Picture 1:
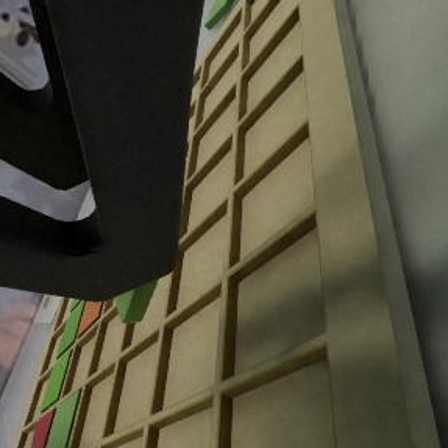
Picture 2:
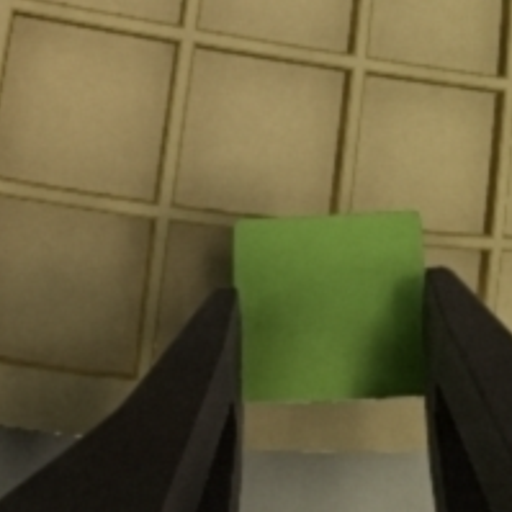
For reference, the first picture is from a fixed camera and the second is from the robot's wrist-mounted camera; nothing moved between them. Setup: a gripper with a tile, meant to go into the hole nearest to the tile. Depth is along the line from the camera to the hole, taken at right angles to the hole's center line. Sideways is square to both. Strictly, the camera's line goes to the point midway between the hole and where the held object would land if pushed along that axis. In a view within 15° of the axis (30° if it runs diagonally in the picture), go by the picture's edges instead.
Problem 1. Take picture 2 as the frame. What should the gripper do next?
Swing the tile's rear end 22° right and 17° toward the bottom of the picture, pivoting on its leading end. Roll it 7° clockwise, as seen from its rear end. Move the tile 5.3 mm left and 4.1 mm toward the bottom of the picture. Then guide it straight in.
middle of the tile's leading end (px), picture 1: (138, 228)
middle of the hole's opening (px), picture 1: (266, 298)
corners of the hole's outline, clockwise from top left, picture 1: (228, 277), (314, 211), (324, 331), (221, 380)
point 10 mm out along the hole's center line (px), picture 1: (226, 276)
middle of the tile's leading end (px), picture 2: (331, 310)
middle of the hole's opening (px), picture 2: (244, 310)
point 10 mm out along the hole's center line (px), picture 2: (260, 320)
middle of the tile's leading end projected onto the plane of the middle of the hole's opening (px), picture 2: (276, 284)
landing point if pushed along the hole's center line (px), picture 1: (250, 290)
